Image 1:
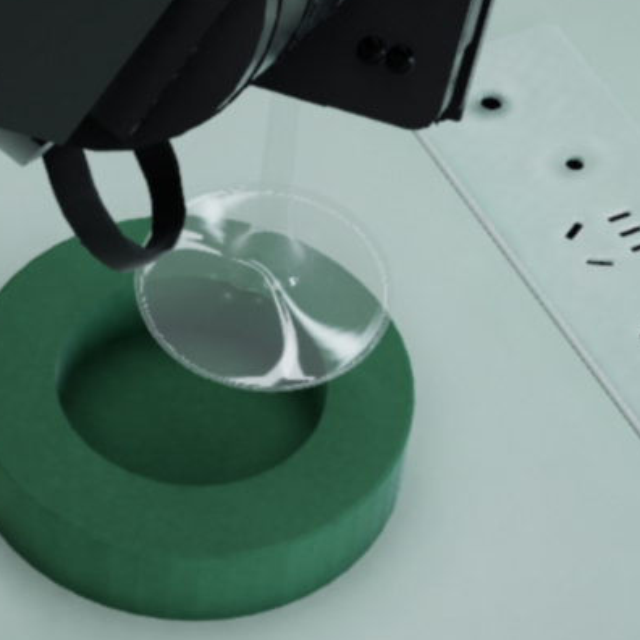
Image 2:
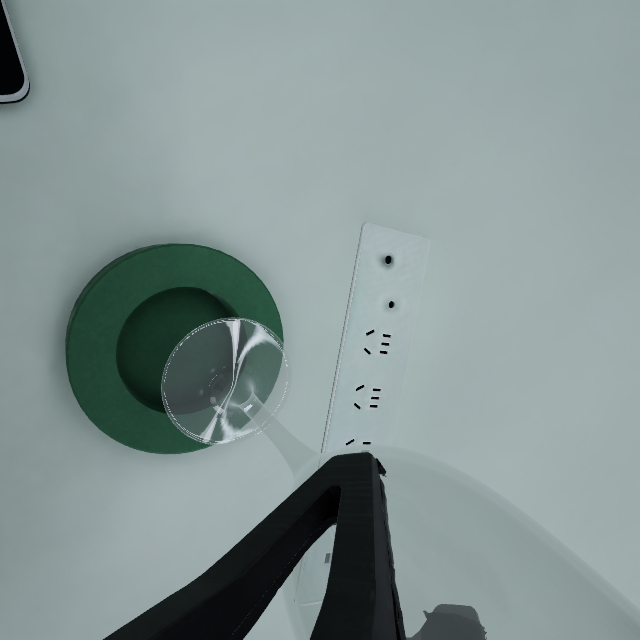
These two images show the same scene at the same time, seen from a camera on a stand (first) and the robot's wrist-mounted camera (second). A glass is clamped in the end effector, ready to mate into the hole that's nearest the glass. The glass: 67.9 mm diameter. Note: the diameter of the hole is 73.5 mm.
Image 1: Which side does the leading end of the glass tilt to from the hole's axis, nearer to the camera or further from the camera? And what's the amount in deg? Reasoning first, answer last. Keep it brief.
If it were straight, the glass would be seen about 42° from end-on
It's seen about 38° from end-on
Its tail end leans 42 - 38 = 4° nearer to the camera, so its leading end points further from the camera
=> Further, 4°
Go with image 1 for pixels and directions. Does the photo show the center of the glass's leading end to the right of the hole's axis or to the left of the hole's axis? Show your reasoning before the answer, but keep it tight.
Leading end at (264, 288), hole at (191, 378)
Gap along the axis ≈ 37.0 mm
Pushed straight in, it lands at (254, 379)
Its miss has a component of 62.0 px to the right
Scale that way ≈ 3.7 px/mm
Offset = 62.0 / 3.7 = 16.8 mm
=> Right
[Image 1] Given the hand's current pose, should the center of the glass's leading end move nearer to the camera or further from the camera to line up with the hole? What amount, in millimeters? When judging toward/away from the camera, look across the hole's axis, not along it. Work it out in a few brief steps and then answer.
Image 1: leading end at (264, 288), hole at (191, 378)
Image 2: leading end at (229, 381), hole at (185, 351)
Let g be the gap along the axis, d the offset away from image 1's camera, and s the offset to the right in image 1
s ≈ 16.7 mm
In image 1 it looks 25.2 mm out along the axis: 0.64 g + 0.77 d - 0.01 s = 25.2
In image 2 it looks -2.8 mm across the axis (down is positive): -1.0 d - 0.04 s = -2.8
Solving: g = 37.1 mm, d = 2.1 mm
=> Nearer, 2.1 mm
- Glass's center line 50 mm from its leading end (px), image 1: (279, 165)
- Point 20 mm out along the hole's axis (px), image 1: (196, 330)
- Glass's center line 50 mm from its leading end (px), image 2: (260, 416)
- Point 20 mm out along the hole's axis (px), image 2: (194, 358)
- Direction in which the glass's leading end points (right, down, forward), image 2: [-0.43, -0.19, 0.89]
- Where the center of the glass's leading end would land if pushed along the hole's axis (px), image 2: (210, 366)
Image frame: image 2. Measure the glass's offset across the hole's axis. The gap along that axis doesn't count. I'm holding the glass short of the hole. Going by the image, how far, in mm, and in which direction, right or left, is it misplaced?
13.6 mm, right
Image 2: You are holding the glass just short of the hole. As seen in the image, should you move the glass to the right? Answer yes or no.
No
